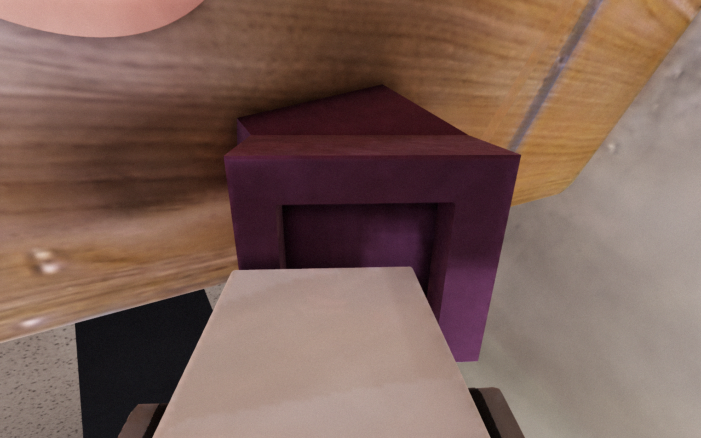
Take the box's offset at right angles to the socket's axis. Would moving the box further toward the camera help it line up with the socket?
Yes
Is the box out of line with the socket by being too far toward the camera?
No
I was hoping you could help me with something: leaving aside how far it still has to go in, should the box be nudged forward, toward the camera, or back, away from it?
forward
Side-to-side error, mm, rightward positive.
-15 mm
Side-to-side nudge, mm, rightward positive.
15 mm
